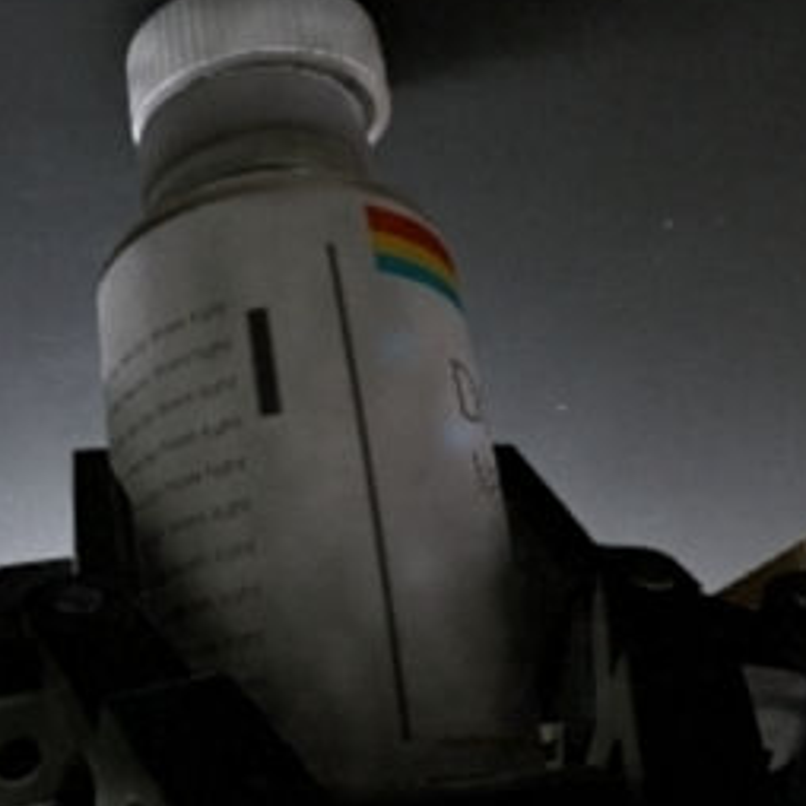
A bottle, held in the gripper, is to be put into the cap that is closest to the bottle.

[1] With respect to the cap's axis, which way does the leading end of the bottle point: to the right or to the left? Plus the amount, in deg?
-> Left, 1.1 degrees
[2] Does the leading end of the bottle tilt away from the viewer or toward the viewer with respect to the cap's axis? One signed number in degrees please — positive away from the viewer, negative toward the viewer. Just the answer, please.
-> 5.7
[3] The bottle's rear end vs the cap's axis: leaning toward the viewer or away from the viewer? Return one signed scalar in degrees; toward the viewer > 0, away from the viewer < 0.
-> 5.7
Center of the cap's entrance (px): (262, 126)
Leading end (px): (251, 142)
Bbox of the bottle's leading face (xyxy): [137, 67, 364, 207]
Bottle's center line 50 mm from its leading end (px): (297, 442)
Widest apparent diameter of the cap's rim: 228 px
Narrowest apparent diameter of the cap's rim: 122 px
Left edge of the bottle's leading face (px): (138, 159)
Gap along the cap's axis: 3 mm
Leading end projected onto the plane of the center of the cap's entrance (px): (249, 127)
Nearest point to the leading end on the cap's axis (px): (265, 141)
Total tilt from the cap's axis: 5.8 degrees
